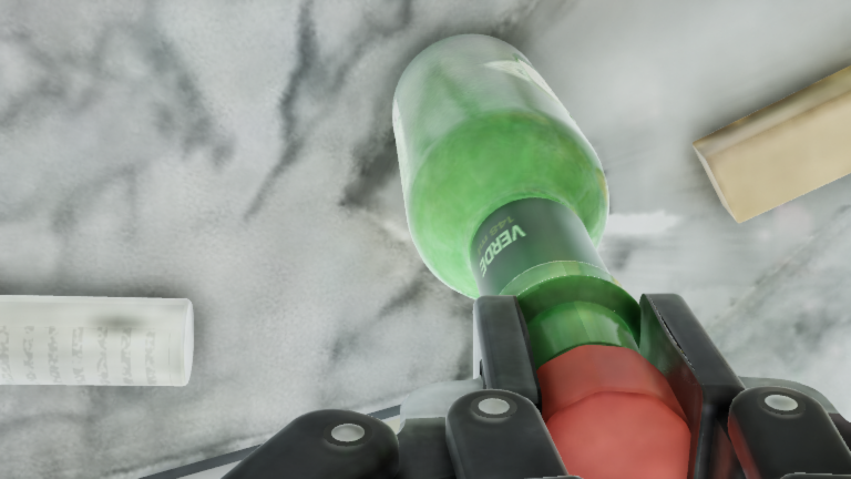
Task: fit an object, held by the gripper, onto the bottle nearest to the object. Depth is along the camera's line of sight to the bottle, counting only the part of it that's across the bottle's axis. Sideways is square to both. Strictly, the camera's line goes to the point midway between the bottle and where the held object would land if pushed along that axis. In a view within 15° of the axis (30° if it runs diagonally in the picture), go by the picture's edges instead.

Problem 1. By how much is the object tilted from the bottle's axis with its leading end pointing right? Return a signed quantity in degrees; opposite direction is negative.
1
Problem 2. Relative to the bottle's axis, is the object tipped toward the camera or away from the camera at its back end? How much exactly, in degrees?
5° toward
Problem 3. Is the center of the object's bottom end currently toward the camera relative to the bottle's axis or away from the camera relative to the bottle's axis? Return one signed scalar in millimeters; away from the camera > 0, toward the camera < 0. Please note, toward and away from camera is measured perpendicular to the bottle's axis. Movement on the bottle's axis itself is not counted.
0.2
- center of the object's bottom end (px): x=594, y=412
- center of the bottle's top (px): x=589, y=399
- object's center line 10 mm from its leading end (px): x=607, y=447
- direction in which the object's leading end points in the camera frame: [-0.03, -0.33, 0.94]
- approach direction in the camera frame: [-0.07, -0.39, 0.92]
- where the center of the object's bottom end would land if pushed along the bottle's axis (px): x=589, y=400
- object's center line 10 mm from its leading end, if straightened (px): x=609, y=451
